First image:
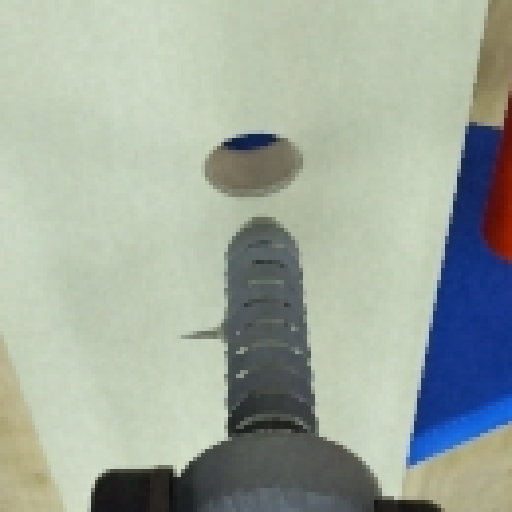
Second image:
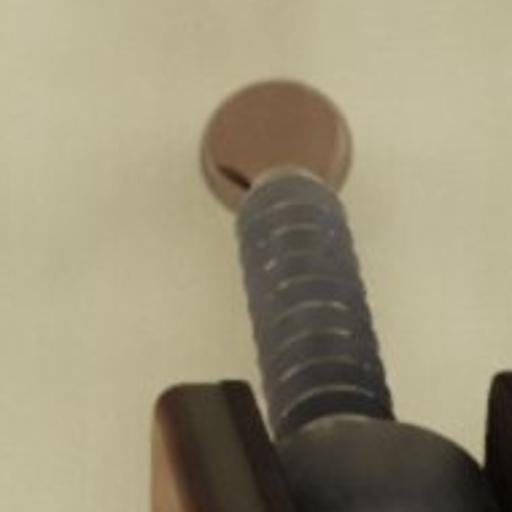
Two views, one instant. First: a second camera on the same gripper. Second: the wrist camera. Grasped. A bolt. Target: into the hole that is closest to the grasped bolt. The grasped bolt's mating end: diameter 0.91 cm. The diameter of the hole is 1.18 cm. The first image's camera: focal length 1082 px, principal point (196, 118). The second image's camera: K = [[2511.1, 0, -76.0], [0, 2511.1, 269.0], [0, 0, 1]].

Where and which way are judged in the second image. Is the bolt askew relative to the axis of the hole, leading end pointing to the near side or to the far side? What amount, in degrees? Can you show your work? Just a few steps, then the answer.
If it were straight, the bolt would be seen about 17° from end-on
It's seen about 34° from end-on
Its back end leans 34 - 17 = 17° to the far side, so its leading end points to the near side
So: Near side, 17°
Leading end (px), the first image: (262, 233)
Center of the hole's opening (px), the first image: (252, 166)
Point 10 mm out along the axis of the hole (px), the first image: (260, 227)
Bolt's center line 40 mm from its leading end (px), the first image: (275, 489)
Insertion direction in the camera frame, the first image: [-0.06, -0.73, 0.68]
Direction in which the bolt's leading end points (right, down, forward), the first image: [0.02, -0.51, 0.86]
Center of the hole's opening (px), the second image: (276, 153)
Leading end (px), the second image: (284, 193)
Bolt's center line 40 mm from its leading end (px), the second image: (351, 511)
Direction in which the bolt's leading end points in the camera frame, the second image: [0.00, -0.58, 0.82]
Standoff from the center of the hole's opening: 11.3 mm
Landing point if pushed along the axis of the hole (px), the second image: (275, 156)
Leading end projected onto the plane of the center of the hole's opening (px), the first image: (253, 165)
